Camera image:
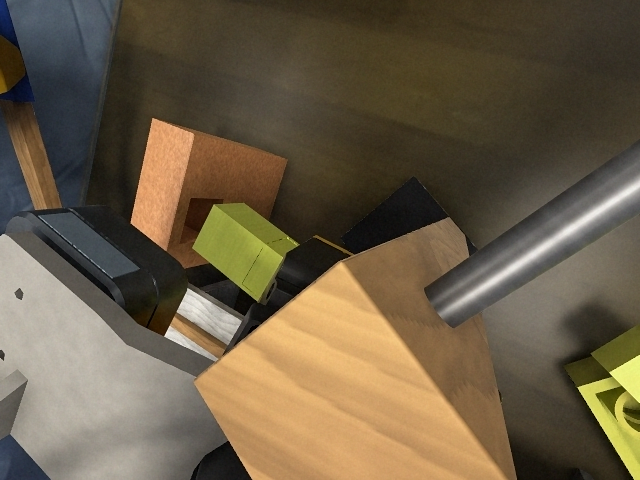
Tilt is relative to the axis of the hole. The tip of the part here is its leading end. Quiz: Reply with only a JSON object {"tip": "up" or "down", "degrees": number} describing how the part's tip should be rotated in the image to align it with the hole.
{"tip": "down", "degrees": 11}

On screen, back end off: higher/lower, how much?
Lower, 11°

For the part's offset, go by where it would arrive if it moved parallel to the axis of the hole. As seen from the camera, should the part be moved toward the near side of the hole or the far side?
far

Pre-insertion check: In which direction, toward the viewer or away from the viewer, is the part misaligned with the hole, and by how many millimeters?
Toward the viewer, 18 mm

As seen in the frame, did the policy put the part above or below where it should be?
Above

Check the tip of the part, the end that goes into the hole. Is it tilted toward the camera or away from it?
Toward the camera

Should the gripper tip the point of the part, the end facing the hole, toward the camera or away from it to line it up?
Away from it

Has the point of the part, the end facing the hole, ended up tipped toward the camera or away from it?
Toward the camera
